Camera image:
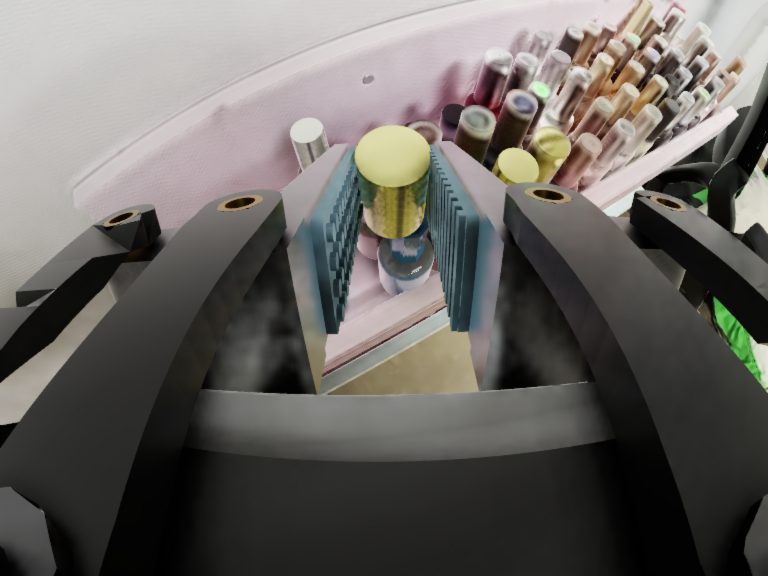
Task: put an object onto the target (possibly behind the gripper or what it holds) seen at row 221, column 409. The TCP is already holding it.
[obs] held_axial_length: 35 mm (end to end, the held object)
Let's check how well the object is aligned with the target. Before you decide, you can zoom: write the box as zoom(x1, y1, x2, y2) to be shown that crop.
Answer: zoom(280, 140, 490, 350)
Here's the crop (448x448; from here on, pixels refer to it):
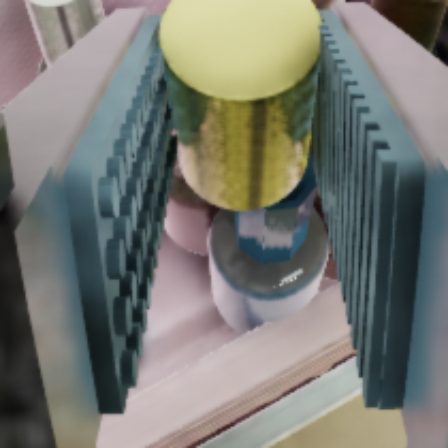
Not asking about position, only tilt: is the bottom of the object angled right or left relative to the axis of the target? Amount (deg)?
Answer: right, 1°
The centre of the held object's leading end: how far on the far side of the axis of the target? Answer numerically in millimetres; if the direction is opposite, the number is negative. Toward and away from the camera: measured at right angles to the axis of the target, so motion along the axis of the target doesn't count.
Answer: -7
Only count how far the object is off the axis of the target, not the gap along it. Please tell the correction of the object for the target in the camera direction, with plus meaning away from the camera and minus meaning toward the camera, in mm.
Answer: +7 mm
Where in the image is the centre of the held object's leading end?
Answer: (242, 152)
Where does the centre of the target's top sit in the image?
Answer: (276, 172)
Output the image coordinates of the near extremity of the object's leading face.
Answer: (238, 211)
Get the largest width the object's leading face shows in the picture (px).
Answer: 129 px
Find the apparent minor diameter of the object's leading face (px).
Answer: 115 px
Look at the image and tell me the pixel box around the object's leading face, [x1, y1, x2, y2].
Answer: [178, 96, 307, 211]
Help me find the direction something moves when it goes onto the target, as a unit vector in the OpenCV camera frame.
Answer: [0.02, 0.26, 0.97]
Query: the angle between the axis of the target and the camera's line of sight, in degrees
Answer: 25°
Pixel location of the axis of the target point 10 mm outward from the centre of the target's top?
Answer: (279, 149)
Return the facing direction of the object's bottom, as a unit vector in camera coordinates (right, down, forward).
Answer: [0.03, 0.25, 0.97]
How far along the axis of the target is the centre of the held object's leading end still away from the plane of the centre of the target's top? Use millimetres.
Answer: 22 mm
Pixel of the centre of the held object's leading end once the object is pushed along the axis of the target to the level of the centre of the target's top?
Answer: (242, 204)
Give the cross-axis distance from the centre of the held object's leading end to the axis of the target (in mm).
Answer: 9 mm
